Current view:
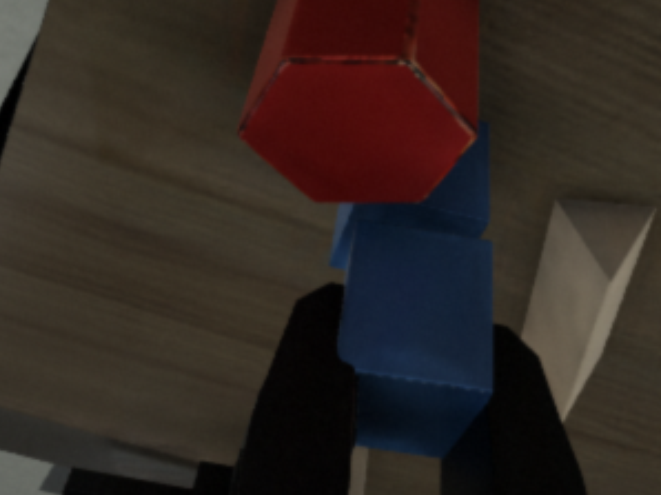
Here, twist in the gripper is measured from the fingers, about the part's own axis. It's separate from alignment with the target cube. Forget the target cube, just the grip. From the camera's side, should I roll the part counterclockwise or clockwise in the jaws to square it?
clockwise
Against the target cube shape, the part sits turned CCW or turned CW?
CCW
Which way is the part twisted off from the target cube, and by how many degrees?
Counterclockwise, 7°
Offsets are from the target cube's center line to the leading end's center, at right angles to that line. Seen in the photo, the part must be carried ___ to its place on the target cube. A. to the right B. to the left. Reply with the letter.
B
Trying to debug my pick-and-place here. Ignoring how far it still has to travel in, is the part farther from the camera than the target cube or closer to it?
Closer
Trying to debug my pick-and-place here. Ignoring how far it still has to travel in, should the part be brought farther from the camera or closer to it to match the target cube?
Farther
